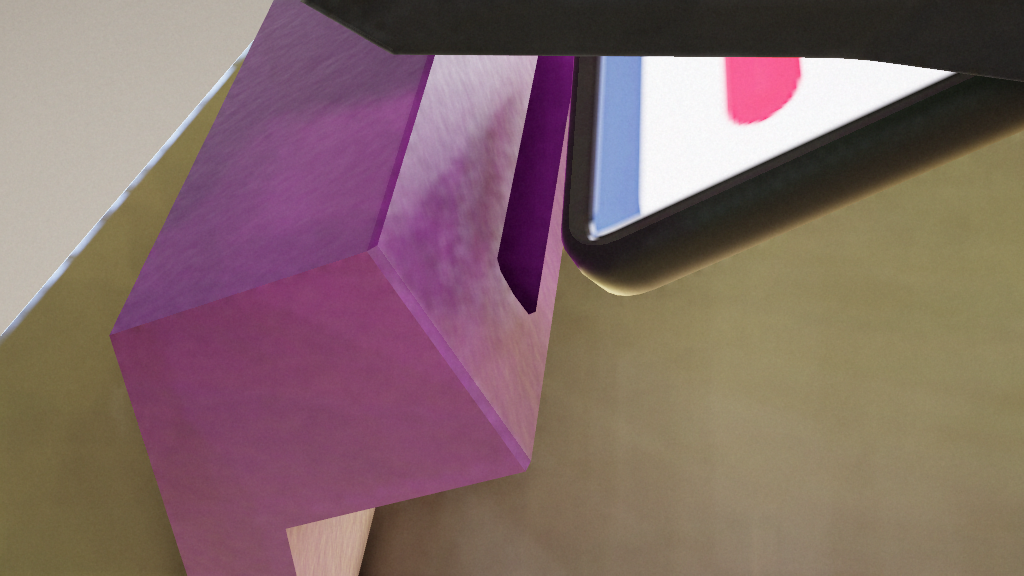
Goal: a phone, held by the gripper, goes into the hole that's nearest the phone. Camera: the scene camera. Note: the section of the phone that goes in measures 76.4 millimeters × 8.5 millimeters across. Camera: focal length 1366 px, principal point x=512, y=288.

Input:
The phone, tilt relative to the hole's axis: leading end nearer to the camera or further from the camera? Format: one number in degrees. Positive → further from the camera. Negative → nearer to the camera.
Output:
5.8

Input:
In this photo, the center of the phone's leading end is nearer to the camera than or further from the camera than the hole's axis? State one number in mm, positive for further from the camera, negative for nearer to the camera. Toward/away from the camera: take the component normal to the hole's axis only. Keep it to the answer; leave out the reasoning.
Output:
0

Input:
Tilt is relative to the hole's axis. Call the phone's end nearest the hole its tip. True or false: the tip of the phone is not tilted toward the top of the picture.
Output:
True

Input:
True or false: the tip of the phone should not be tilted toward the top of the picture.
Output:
False

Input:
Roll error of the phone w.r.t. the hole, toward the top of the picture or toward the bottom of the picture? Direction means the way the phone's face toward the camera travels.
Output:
down

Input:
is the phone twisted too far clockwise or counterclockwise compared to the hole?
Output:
counterclockwise
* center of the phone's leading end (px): x=582, y=90
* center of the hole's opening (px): x=550, y=101
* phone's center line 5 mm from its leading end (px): x=614, y=73
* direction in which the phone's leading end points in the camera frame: [-0.79, 0.36, 0.49]
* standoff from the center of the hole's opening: 5 mm
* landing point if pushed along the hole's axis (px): x=550, y=101
